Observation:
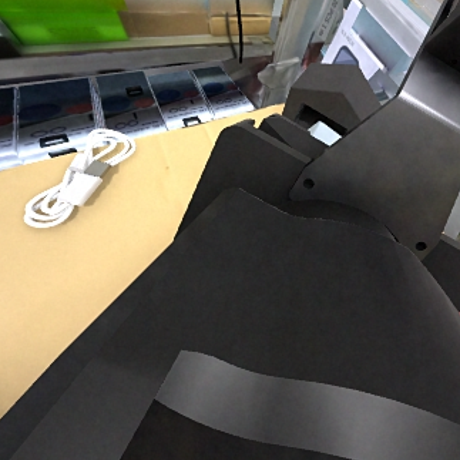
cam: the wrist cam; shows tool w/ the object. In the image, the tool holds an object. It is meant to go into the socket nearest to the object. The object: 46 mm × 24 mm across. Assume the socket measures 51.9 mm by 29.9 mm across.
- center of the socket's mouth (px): (321, 127)
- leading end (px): (334, 138)
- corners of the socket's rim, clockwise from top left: (301, 101), (353, 132), (338, 149), (292, 122)
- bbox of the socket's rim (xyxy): [292, 101, 353, 149]
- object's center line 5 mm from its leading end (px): (331, 142)
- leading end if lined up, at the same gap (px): (319, 130)
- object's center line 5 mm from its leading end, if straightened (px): (332, 142)
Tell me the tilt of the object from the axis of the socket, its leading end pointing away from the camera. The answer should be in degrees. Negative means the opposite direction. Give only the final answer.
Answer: -10.0
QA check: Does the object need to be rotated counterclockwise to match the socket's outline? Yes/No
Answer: Yes
